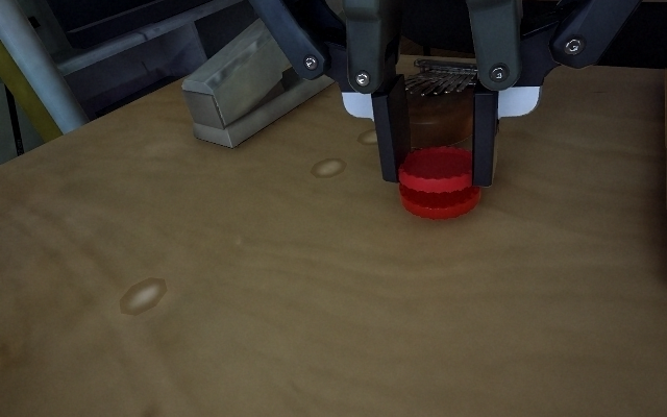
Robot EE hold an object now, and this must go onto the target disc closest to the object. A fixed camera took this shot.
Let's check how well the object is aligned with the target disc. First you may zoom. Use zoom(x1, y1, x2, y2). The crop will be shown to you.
zoom(350, 100, 520, 270)
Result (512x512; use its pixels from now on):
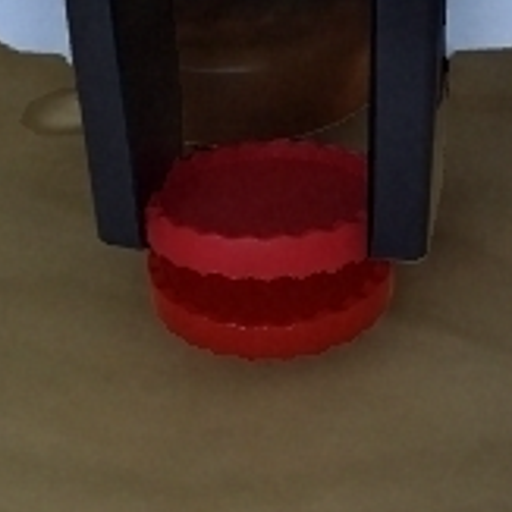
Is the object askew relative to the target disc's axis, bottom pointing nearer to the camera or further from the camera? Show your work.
If it were straight, the object would be seen about 56° from end-on
It's seen about 65° from end-on
Its tail end leans 65 - 56 = 9° further from the camera, so its bottom points nearer to the camera
Final answer: nearer
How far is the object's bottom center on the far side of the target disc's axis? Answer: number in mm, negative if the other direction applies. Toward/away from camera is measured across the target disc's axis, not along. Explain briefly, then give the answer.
Bottom at (266, 226), target disc at (267, 251)
Gap along the axis ≈ 4.2 mm
Pushed straight on, it lands at (267, 252)
Its miss has a component of 1.1 px nearer to the camera
Scale that way ≈ 4.35 px/mm
Offset = 1.1 / 4.35 = 0.3 mm
Final answer: -0.3
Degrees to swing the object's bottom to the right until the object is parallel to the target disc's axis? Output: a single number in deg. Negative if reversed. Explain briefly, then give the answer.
Bottom at (266, 226)
10 mm back along its center line: (265, 155)
If it were straight, that would be at (263, 160)
The difference has a component of 1.7 px to the right
At about 8.15 px/mm, that's 1.7 / 8.15 = 0.2 mm
Its tail end leans asin(0.2 / 10) = 1° that way, so its bottom points to the left
Final answer: 1
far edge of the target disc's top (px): (264, 186)
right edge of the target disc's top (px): (394, 244)
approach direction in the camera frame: [0.19, 0.78, 0.60]
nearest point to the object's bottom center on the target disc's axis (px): (266, 225)
